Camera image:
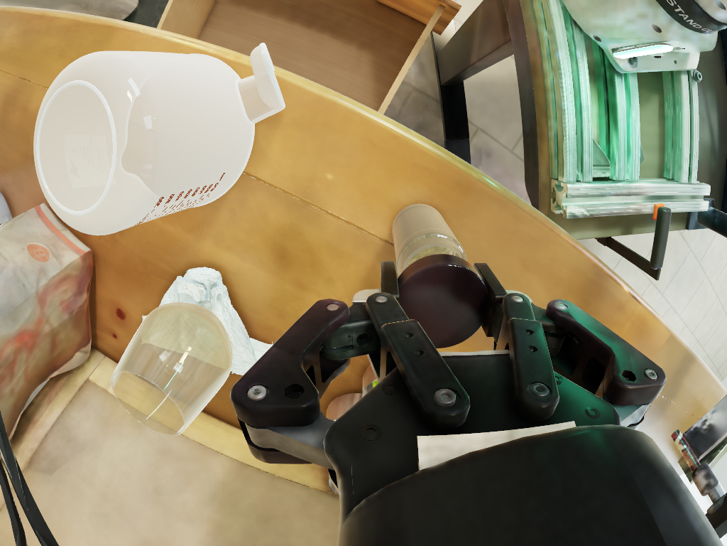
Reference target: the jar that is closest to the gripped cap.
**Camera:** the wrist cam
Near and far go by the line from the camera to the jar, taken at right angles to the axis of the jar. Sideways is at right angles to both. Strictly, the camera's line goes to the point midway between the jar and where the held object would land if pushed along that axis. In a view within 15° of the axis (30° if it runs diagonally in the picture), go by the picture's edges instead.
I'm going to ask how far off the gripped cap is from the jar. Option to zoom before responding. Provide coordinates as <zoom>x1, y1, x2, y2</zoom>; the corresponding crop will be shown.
<zoom>340, 200, 510, 370</zoom>
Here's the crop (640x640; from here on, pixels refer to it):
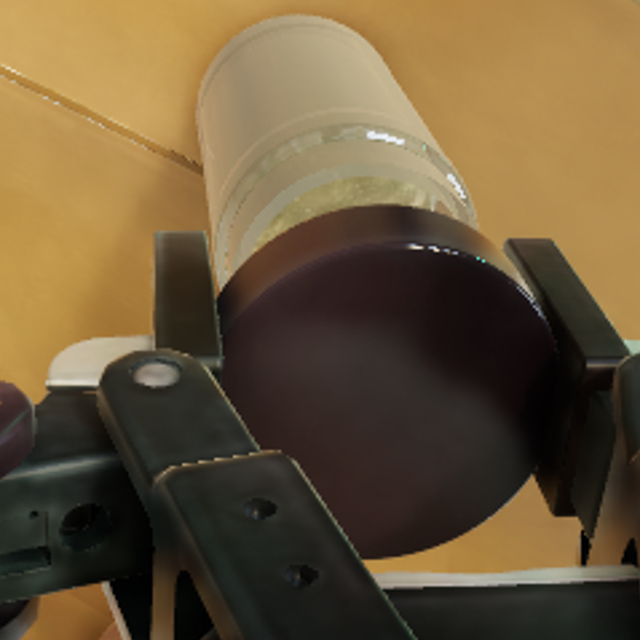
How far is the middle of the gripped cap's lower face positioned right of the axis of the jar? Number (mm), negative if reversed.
-2.3
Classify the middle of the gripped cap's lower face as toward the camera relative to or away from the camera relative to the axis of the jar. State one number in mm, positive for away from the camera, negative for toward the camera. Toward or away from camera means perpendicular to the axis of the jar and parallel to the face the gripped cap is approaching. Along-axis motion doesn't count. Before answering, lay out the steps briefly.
Leading end at [370, 365], jar at [361, 286]
Gap along the axis ≈ 27.1 mm
Pushed straight on, it lands at [340, 275]
Its miss has a component of 17.2 px toward the camera
Scale that way ≈ 6.14 px/mm
Offset = 17.2 / 6.14 = 2.8 mm
Final answer: -2.8
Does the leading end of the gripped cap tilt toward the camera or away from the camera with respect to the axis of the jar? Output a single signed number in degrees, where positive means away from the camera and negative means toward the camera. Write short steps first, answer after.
If it were straight, the gripped cap would be seen about 31° from end-on
It's seen about 31° from end-on
Its back end leans 31 - 31 = 0°
Final answer: 0
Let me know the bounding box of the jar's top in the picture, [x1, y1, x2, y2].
[232, 164, 488, 398]
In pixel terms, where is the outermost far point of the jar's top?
[397, 393]
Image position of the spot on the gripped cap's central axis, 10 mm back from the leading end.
[383, 406]
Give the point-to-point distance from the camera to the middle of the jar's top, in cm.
18.5 cm
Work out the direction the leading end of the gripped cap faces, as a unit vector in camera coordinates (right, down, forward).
[0.04, -0.42, 0.91]
